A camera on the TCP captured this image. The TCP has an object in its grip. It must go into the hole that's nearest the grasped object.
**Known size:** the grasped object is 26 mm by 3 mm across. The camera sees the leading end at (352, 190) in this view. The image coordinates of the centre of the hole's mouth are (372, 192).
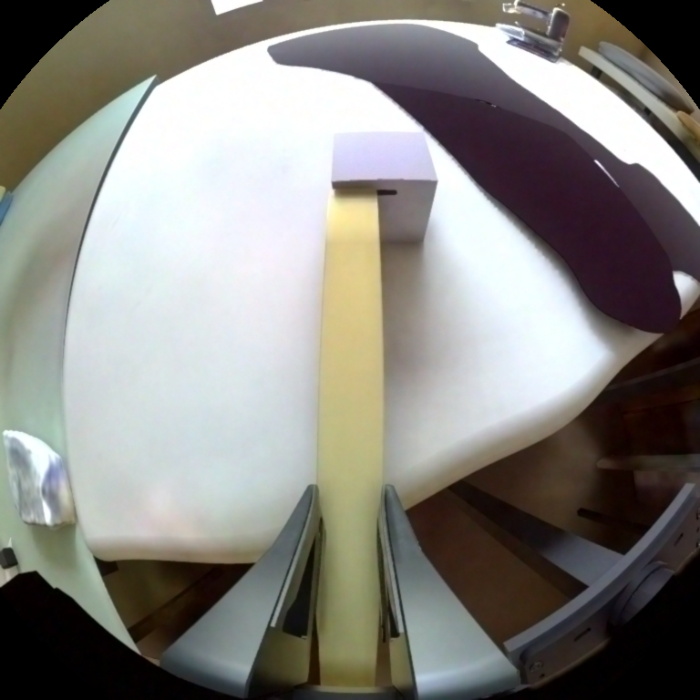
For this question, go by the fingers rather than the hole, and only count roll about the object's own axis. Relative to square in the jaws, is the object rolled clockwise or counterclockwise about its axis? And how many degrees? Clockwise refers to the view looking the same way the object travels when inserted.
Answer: 0°
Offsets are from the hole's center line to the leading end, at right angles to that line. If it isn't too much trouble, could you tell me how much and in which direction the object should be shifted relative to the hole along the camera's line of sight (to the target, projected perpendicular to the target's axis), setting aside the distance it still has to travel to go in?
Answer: 3.0 mm away from the camera
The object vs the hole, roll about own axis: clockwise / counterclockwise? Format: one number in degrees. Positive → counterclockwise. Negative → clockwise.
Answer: -1
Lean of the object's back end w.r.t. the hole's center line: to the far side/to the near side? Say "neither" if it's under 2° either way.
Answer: neither
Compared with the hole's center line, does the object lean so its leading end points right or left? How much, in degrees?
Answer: 1° right
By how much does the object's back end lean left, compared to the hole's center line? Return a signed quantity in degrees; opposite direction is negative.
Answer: 1
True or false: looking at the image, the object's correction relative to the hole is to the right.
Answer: True
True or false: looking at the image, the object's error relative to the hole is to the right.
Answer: False
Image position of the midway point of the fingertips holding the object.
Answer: (348, 496)
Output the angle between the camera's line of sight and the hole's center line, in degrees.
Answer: 44
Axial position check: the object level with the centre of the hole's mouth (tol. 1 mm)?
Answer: yes
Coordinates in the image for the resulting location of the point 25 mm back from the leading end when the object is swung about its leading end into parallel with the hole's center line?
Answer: (353, 223)
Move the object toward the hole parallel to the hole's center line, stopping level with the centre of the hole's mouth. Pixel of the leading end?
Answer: (352, 189)
